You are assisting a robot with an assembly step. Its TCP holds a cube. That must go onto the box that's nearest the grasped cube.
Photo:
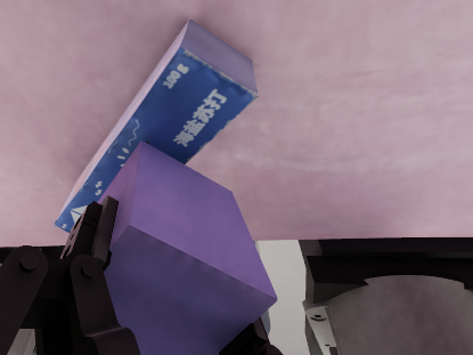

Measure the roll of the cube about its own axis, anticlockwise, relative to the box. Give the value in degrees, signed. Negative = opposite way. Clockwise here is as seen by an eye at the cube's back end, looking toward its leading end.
-1

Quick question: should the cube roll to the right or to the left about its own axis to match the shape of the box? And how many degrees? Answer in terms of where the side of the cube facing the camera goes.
left, 1 degree

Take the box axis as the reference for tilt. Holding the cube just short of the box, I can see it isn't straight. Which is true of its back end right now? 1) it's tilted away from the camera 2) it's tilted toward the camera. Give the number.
2

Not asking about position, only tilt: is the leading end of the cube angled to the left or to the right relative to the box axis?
left

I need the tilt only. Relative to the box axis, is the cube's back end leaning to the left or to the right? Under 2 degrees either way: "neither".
right

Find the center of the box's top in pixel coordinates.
(127, 179)

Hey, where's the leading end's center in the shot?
(158, 204)

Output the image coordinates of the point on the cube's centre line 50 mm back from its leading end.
(158, 275)

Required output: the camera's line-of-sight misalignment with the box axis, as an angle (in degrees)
51 degrees

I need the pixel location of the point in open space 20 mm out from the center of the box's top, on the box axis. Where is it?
(119, 203)

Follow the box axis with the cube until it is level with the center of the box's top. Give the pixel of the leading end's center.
(161, 185)
